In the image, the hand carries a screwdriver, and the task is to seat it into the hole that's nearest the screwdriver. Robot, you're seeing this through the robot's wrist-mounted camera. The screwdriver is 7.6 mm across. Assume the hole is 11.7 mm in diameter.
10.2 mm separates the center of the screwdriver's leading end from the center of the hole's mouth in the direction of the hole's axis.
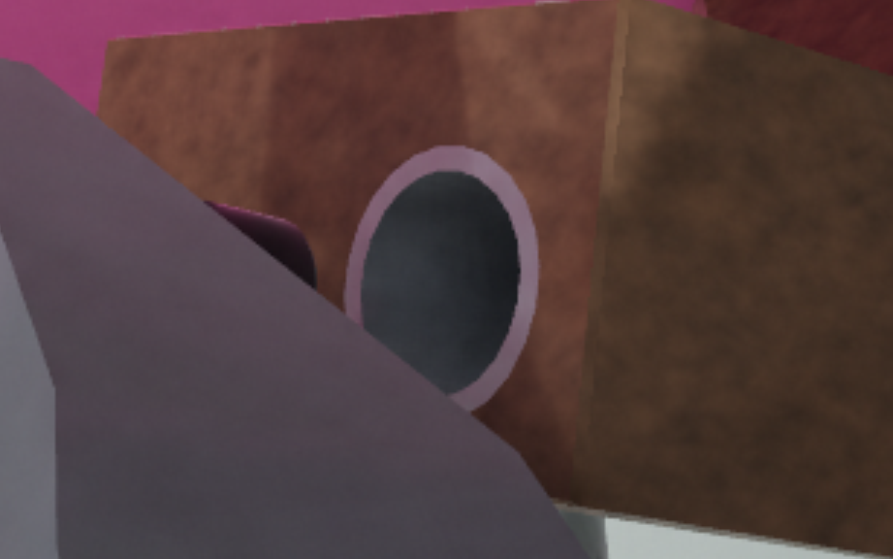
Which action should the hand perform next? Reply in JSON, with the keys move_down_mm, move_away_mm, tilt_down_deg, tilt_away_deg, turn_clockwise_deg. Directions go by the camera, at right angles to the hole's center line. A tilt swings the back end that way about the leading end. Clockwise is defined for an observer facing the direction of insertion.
{"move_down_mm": -2.1, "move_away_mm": 0.2, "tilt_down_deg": -1, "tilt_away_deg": -6, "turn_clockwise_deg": 0}

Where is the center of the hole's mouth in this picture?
(437, 282)

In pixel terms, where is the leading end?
(282, 292)

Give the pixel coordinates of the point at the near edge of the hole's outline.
(519, 299)

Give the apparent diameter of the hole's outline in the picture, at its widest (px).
228 px

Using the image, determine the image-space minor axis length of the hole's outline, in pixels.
157 px

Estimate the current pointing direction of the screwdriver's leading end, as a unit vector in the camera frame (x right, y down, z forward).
[0.89, 0.22, 0.41]

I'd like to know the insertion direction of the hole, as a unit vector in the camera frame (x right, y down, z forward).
[0.83, 0.24, 0.50]

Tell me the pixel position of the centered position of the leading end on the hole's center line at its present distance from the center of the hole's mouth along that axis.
(287, 249)

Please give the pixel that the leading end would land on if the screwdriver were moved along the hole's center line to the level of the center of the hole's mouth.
(433, 323)
